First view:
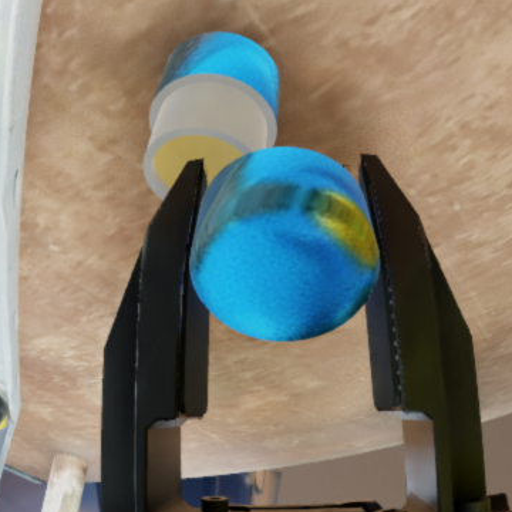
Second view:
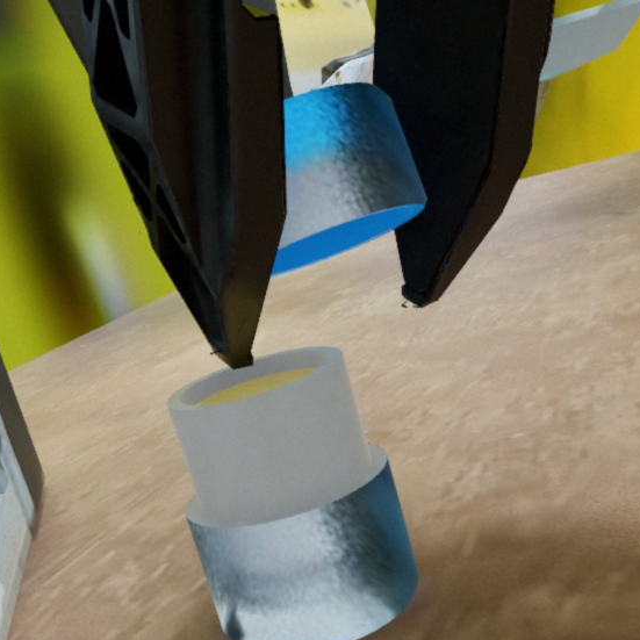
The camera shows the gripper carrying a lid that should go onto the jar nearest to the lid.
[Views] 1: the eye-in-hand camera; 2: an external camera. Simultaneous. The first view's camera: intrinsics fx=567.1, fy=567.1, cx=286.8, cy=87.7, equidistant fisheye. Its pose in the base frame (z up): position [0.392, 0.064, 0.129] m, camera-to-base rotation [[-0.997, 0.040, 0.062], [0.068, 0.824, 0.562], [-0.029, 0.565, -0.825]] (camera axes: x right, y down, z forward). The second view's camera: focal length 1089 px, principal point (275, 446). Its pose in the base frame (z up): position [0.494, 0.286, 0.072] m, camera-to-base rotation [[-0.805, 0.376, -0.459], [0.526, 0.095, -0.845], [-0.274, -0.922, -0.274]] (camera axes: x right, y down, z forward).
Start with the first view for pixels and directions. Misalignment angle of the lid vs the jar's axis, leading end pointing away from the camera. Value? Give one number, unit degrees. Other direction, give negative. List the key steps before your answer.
If it were straight, the lid would be seen about 48° from end-on
It's seen about 33° from end-on
Its tail end leans 48 - 33 = 15° nearer to the camera, so its leading end points further from the camera
Final answer: 15
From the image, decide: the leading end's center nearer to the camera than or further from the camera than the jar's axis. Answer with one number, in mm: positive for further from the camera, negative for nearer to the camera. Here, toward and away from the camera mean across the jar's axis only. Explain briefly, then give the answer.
The first view: leading end at (283, 220), jar at (202, 175)
The second view: leading end at (325, 245), jar at (254, 376)
Let g be the gap along the axis, d the offset away from the first view's camera, and s the offset to the right in the first view
s ≈ 18.1 mm
In the first view it looks 5.5 mm out along the axis: 0.7 g + 0.71 d - 0.07 s = 5.5
In the second view it looks 16.0 mm out along the axis: 0.98 g - 0.2 d + 0.06 s = 16.0
Solving: g = 14.3 mm, d = -4.6 mm
Final answer: -4.6
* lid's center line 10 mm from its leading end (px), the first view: (284, 249)
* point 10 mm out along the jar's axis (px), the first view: (195, 207)
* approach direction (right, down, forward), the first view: [0.03, -0.56, 0.82]
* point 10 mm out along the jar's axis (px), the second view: (234, 311)
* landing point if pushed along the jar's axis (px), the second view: (349, 335)
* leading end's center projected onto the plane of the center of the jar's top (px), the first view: (285, 171)
